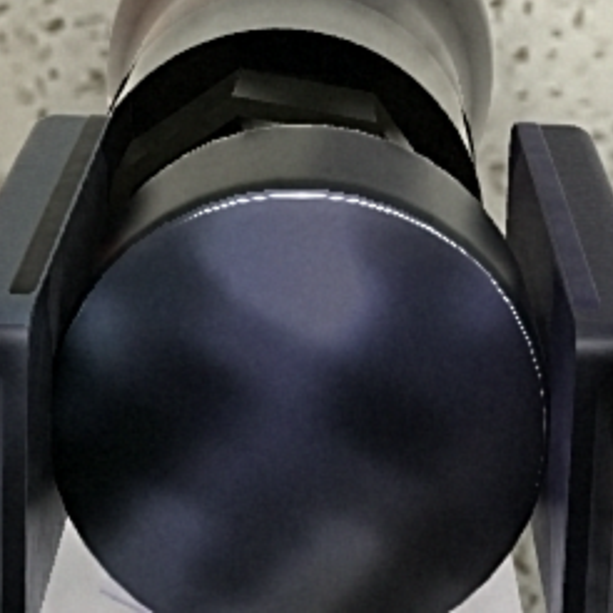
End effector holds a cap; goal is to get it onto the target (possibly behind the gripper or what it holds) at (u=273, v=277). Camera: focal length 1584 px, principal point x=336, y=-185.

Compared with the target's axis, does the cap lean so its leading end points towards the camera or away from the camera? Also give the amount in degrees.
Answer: Towards, 3.7 degrees

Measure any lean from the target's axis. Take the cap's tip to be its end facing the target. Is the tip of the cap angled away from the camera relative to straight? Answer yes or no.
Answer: no

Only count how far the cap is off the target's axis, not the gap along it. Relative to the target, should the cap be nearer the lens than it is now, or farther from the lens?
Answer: Nearer
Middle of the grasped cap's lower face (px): x=304, y=340
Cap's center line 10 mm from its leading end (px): x=299, y=411
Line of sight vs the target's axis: 20.5 degrees
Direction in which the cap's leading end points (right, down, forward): [0.01, -0.13, 0.99]
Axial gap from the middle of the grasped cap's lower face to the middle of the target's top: 2.9 mm
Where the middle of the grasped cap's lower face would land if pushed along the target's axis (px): x=305, y=324
